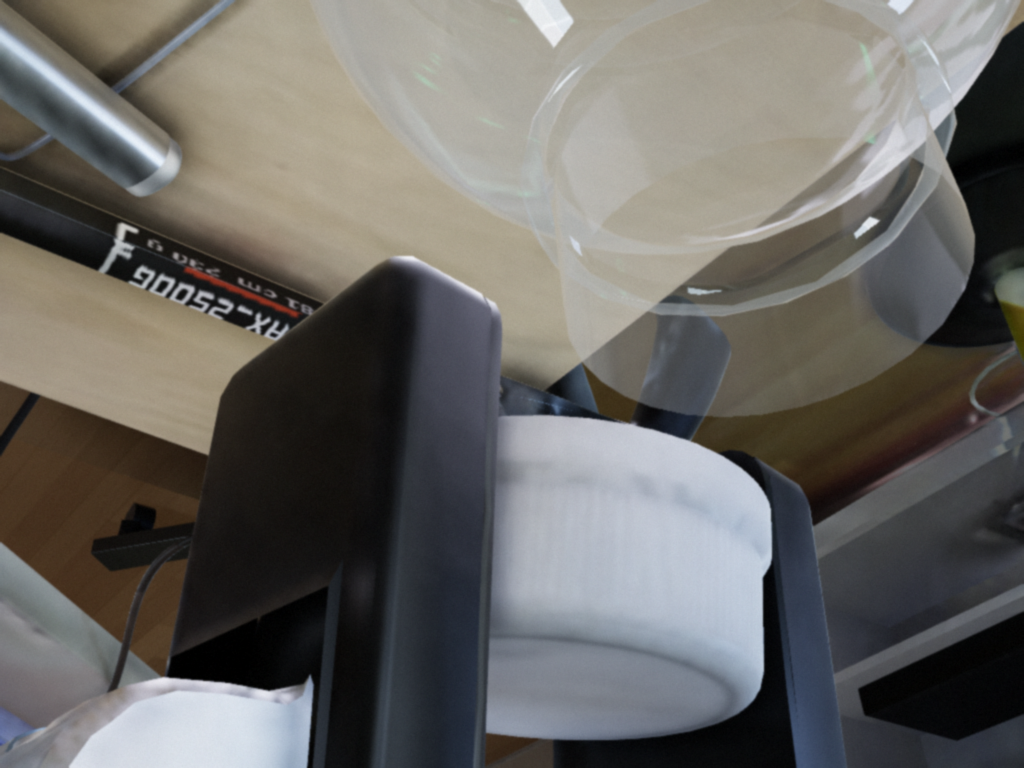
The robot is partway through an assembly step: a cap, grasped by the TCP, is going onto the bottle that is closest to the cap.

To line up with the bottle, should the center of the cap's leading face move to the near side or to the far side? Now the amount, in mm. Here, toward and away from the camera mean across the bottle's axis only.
13.7 mm to the near side

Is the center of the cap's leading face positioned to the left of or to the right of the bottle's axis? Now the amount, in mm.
14.9 mm left

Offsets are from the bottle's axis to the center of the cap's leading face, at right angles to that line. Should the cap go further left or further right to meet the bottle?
right

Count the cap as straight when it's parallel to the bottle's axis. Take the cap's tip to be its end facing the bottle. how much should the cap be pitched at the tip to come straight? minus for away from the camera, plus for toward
-7°

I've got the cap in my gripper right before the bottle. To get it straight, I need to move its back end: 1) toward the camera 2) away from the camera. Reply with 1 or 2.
1

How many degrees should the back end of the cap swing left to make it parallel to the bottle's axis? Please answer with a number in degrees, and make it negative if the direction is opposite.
-8

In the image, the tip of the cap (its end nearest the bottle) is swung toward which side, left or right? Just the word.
right
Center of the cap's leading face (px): (555, 513)
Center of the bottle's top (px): (735, 184)
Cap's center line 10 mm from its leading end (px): (547, 660)
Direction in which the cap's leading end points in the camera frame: [0.07, -0.87, 0.50]
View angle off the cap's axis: 67°
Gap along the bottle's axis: 14.0 mm
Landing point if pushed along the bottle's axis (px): (542, 353)
